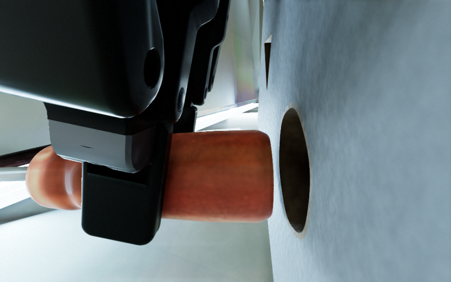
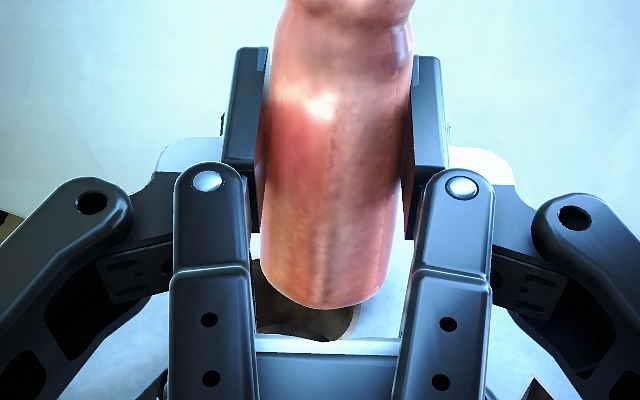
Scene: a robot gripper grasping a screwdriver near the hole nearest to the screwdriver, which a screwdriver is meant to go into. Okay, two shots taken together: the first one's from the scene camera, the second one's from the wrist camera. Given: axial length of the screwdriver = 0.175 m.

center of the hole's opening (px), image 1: (289, 167)
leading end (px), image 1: (269, 174)
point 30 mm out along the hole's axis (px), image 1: (193, 169)
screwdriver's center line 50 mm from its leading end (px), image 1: (138, 174)
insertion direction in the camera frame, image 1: [1.00, -0.03, -0.08]
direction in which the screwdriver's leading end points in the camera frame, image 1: [0.99, -0.02, -0.10]
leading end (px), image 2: (324, 271)
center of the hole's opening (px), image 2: (283, 300)
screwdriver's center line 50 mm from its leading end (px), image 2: (340, 95)
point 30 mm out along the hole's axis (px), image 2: (286, 204)
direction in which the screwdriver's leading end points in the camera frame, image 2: [-0.06, 0.82, 0.58]
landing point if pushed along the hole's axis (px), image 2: (323, 285)
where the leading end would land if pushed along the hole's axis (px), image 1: (282, 173)
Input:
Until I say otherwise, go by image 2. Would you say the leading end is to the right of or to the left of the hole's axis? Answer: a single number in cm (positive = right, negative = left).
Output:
1.00
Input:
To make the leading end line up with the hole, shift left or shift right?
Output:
left
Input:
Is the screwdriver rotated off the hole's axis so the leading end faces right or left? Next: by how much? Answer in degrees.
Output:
left, 1 degree
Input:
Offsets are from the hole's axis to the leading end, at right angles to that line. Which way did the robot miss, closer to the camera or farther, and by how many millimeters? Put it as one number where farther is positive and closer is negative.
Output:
+6.4 mm
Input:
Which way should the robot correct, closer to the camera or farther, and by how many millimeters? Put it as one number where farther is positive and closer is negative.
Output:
-6.4 mm
